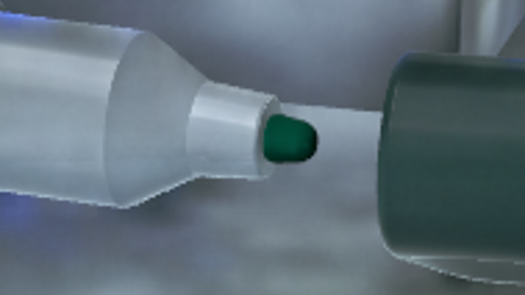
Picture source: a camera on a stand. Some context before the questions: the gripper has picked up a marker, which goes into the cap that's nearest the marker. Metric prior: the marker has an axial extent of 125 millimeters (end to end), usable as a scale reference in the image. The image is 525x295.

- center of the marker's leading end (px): (316, 143)
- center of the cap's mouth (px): (397, 153)
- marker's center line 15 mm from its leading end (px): (147, 121)
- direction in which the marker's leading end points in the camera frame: [0.92, 0.13, -0.36]
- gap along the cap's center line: 7.0 mm
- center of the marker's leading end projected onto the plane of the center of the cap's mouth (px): (399, 149)
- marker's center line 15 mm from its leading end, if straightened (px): (141, 130)
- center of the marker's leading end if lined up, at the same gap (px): (314, 146)
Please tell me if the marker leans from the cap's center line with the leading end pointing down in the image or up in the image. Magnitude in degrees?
3° down
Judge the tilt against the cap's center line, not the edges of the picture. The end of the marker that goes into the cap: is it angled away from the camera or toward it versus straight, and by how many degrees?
Toward the camera, 6°
